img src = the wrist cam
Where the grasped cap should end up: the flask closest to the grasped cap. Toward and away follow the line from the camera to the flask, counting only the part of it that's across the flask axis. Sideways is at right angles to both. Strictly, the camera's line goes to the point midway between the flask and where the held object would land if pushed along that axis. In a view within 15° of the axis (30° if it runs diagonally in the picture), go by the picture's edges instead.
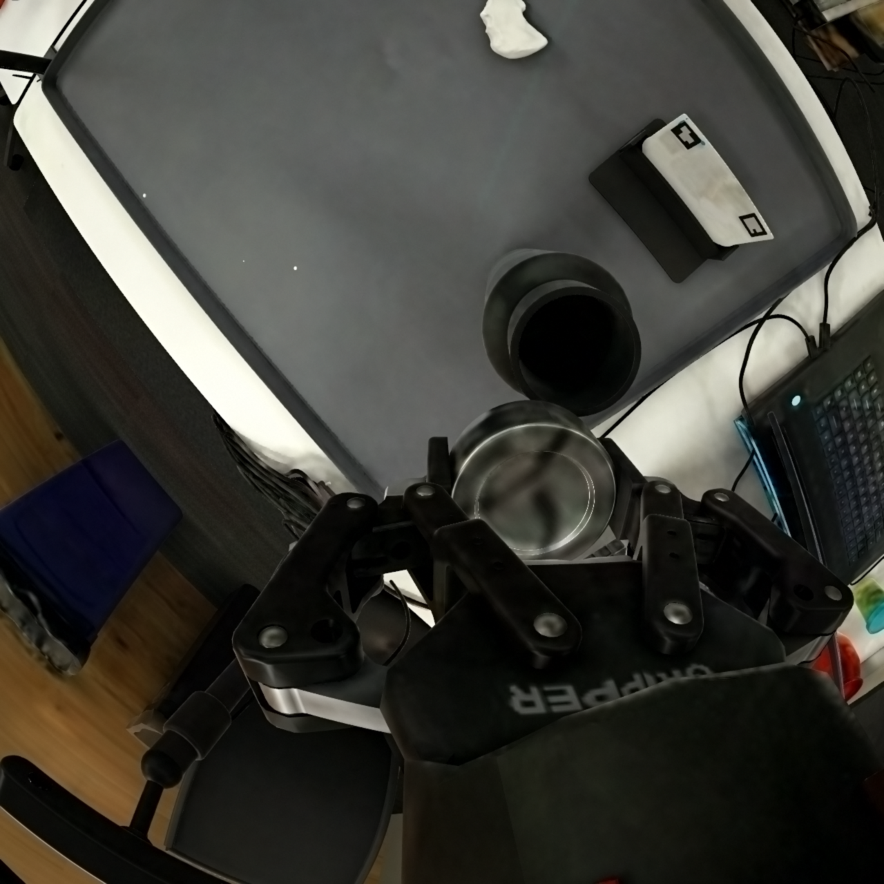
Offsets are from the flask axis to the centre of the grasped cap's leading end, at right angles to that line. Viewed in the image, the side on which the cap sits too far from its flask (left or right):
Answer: Left
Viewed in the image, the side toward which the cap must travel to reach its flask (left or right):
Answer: Right
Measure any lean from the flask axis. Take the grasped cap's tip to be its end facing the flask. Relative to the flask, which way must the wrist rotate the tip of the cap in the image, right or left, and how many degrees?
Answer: Right, 7 degrees
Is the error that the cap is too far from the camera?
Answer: Yes
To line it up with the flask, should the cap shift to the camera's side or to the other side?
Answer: the camera's side
